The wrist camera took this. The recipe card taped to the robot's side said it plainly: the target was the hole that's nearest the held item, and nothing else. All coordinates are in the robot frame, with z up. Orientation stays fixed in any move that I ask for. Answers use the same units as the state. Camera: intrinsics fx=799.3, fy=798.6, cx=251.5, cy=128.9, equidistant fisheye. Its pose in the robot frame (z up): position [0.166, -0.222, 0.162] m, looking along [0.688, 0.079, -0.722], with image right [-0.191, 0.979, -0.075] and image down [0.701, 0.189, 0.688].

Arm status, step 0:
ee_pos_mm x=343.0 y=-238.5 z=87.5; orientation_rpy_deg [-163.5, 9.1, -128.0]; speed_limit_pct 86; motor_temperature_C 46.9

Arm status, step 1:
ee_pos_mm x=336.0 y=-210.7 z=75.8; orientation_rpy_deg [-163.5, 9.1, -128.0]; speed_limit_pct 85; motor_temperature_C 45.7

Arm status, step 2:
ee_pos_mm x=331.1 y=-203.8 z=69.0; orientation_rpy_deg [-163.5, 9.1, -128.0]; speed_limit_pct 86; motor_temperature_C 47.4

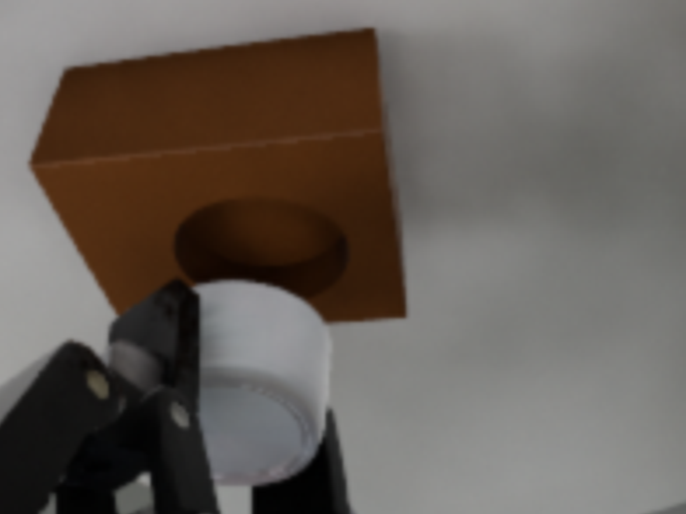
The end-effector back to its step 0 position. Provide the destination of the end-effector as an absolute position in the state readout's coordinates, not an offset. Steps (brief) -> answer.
Now at x=331.1 y=-203.8 z=69.0
Move by x=11.9 y=-34.7 z=18.5
x: 331.1 + 11.9 = 343.0
y: -203.8 - 34.7 = -238.5
z: 69.0 + 18.5 = 87.5
Final answer: x=343.0 y=-238.5 z=87.5
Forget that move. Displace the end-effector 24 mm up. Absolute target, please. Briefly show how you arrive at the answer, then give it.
Now at x=331.1 y=-203.8 z=69.0
Move by x=0.0 y=0.0 z=24.0
x: 331.1 + 0.0 = 331.1
y: -203.8 + 0.0 = -203.8
z: 69.0 + 24.0 = 93.0
Final answer: x=331.1 y=-203.8 z=93.0
